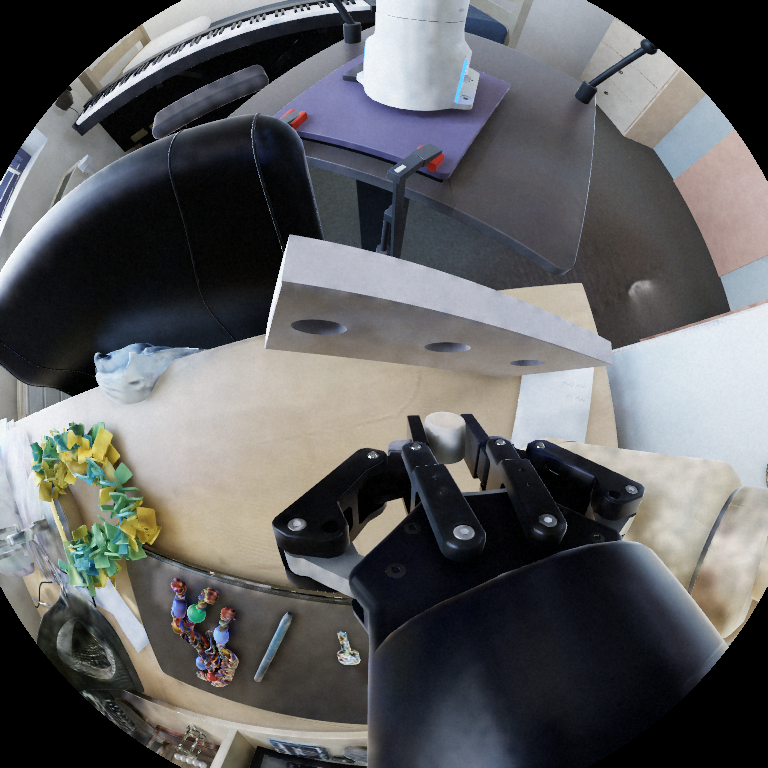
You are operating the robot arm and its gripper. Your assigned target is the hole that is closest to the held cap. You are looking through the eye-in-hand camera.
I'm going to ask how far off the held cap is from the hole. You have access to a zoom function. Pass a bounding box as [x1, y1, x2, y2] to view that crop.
[370, 310, 550, 490]
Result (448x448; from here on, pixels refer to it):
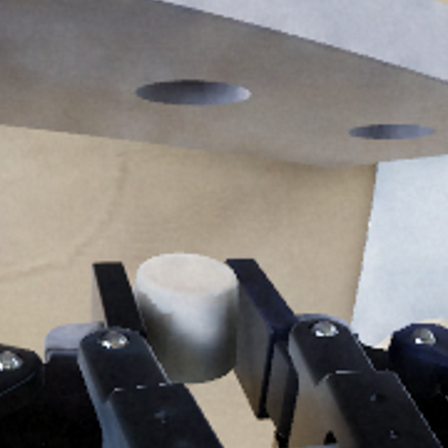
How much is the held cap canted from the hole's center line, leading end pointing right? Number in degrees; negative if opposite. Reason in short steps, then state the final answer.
Leading end at (187, 271)
20 mm back along its center line: (179, 351)
If it were straight, that would be at (183, 364)
The difference has a component of 5.2 px left
At about 4.52 px/mm, that's 5.2 / 4.52 = 1.2 mm
Its rear end leans asin(1.2 / 20) = 3° that way, so its leading end points right
So: +3
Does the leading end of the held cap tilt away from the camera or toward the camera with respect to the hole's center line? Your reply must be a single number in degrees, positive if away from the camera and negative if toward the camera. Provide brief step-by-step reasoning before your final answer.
If it were straight, the held cap would be seen about 91° from end-on
It's seen about 114° from end-on
Its rear end leans 114 - 91 = 23° away from the camera, so its leading end points toward the camera
So: -23
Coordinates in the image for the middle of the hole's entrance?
(192, 93)
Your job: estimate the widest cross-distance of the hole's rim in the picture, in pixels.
115 px
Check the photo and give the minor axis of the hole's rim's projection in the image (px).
25 px
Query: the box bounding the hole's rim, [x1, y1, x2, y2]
[135, 80, 250, 105]
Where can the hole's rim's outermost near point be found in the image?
(192, 80)
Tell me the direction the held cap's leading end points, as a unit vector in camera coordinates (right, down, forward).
[0.02, -0.95, -0.31]
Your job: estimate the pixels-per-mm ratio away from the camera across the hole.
1.0
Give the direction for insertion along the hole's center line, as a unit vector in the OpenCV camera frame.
[0.04, -1.00, 0.09]
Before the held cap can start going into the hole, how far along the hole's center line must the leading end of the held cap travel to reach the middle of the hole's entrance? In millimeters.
38.6 mm
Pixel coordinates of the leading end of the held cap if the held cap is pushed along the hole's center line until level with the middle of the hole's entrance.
(192, 93)
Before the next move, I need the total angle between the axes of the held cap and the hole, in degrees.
23°
